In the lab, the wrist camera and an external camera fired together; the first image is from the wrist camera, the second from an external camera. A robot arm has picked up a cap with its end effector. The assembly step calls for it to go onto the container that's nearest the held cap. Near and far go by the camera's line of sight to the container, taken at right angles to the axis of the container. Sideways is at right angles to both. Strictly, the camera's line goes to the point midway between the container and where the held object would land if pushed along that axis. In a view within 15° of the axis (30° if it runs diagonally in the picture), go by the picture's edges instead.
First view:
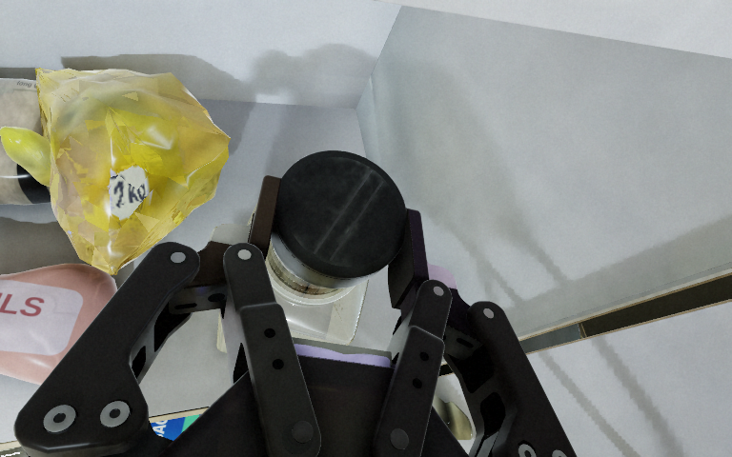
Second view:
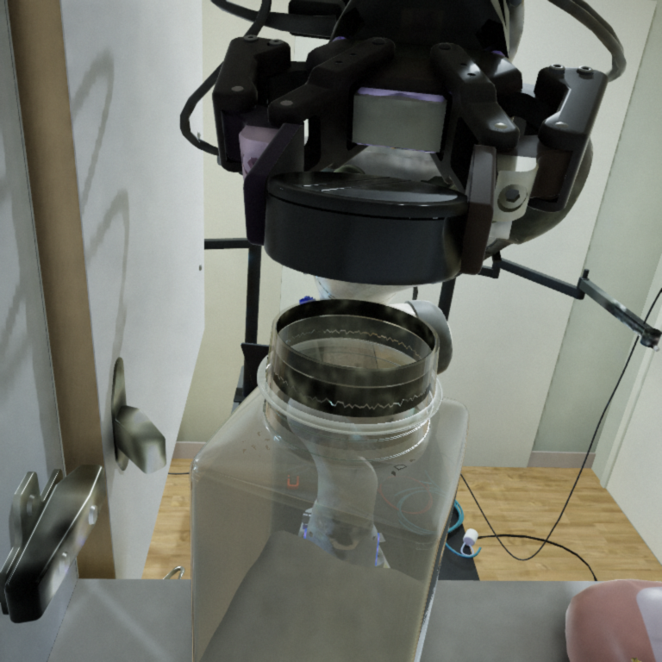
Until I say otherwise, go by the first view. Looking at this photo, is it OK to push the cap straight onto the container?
No. Tilt the cap's tail end 4 degrees away from the camera, pivoting on its lower end. Move the cap 2.3 mm left and 3.1 mm away from the camera. Then guide it straight on.
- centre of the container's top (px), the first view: [320, 238]
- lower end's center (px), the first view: [332, 227]
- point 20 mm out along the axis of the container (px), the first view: [330, 220]
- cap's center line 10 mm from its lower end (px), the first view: [338, 218]
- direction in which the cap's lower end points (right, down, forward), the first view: [-0.31, 0.35, 0.88]
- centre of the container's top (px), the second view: [355, 329]
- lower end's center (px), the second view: [361, 256]
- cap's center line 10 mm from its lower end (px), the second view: [365, 220]
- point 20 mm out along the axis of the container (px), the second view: [363, 264]
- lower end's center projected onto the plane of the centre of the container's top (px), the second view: [354, 324]
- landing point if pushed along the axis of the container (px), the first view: [321, 245]
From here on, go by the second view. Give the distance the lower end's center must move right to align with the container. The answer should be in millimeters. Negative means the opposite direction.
0.7
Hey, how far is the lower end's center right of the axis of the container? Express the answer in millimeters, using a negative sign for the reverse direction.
-0.7
